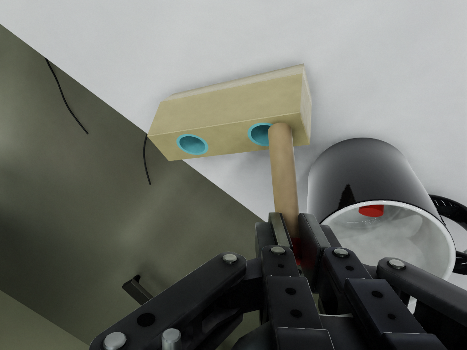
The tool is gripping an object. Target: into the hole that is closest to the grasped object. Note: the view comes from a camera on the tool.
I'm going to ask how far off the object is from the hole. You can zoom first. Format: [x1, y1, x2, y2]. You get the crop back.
[210, 80, 340, 210]
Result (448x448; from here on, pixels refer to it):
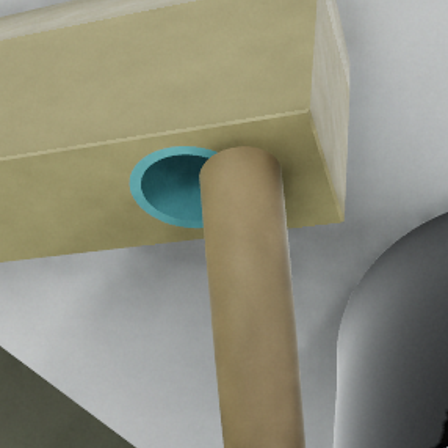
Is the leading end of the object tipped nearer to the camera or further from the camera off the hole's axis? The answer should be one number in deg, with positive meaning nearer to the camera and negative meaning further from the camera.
-1
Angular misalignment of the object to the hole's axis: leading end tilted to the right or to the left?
left
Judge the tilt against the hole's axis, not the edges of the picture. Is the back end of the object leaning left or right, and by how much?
Right, 8°
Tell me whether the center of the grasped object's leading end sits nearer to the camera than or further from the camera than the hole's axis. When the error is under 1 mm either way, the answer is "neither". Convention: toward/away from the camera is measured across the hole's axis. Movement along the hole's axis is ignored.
nearer
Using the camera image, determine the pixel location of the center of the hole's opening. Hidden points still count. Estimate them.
(190, 188)
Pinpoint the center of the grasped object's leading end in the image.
(240, 175)
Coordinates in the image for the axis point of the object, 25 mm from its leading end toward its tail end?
(250, 286)
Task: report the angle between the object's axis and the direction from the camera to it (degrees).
48
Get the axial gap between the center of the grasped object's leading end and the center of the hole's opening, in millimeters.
1.9
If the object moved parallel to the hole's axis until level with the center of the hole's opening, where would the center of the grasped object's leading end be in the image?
(241, 167)
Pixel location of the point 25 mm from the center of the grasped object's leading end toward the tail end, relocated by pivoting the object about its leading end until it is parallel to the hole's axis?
(228, 286)
